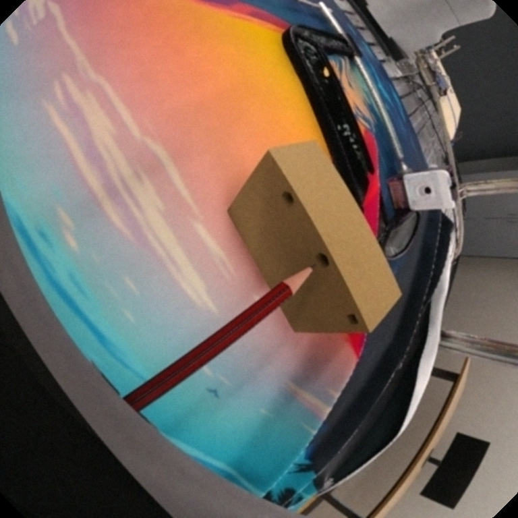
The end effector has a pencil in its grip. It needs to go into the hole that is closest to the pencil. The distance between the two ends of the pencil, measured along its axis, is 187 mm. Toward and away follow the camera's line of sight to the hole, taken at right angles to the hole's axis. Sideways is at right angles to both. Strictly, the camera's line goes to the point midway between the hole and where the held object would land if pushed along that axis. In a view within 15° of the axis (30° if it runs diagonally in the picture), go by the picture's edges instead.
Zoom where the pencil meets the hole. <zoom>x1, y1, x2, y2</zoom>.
<zoom>240, 220, 340, 320</zoom>
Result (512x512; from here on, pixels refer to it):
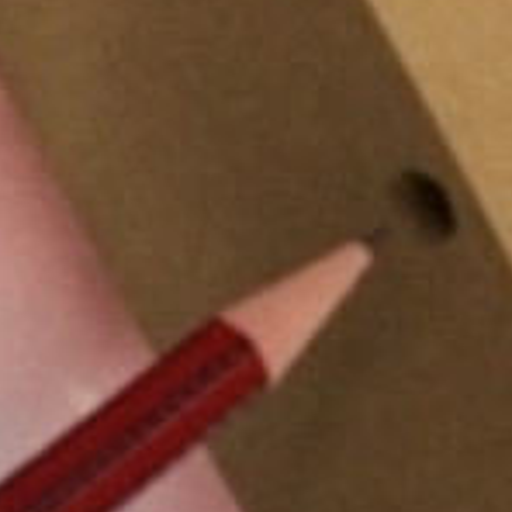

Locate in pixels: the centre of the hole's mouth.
(421, 208)

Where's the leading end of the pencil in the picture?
(391, 226)

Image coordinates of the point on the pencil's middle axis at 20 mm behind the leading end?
(226, 364)

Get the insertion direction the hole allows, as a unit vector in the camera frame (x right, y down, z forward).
[0.78, -0.42, 0.46]

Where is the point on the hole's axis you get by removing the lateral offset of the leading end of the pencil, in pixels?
(378, 237)

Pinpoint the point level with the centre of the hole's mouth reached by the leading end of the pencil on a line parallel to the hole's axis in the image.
(434, 197)

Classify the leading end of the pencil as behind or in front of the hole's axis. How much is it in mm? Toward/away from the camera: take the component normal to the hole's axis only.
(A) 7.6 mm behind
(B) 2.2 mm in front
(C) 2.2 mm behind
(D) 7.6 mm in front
B

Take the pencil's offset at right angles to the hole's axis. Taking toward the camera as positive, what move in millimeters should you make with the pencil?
-2.2 mm

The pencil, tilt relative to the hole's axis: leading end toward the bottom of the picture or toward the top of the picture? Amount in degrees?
5 degrees up

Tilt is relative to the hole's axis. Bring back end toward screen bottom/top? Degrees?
Toward screen top, 5°
